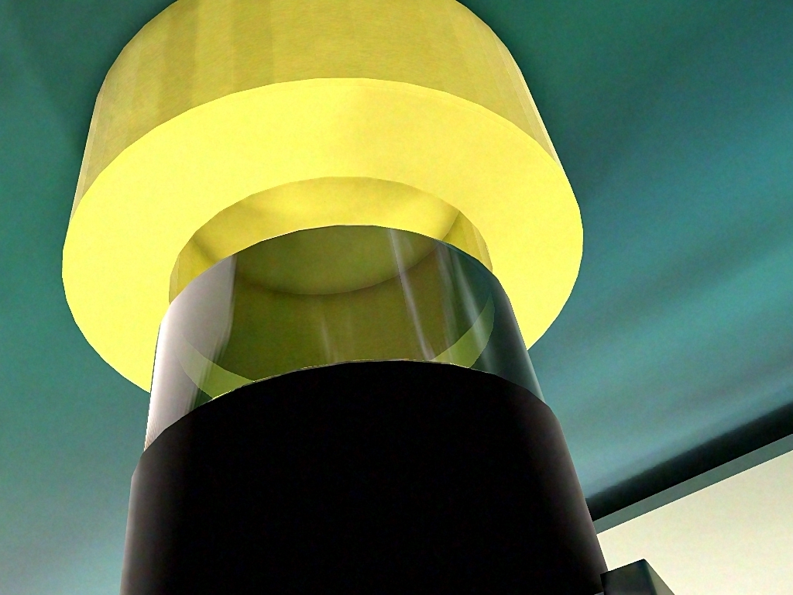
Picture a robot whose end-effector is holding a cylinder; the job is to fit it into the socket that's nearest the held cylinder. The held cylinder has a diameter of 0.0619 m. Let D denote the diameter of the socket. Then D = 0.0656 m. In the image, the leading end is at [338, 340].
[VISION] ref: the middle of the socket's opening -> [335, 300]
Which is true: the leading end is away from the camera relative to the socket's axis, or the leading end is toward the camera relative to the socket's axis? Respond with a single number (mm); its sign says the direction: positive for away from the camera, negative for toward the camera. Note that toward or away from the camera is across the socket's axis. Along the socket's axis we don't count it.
-15.4
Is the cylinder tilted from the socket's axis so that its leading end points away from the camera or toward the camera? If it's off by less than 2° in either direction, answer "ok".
ok
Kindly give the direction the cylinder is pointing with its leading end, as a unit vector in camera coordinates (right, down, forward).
[-0.14, -0.75, 0.64]
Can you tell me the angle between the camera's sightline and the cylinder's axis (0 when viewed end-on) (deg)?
53°
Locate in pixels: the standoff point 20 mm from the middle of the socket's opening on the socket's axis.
[344, 381]
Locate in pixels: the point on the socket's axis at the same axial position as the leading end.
[345, 389]
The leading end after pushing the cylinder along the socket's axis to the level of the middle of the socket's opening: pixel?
[329, 248]
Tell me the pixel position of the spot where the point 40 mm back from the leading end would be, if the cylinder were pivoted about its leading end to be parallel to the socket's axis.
[363, 576]
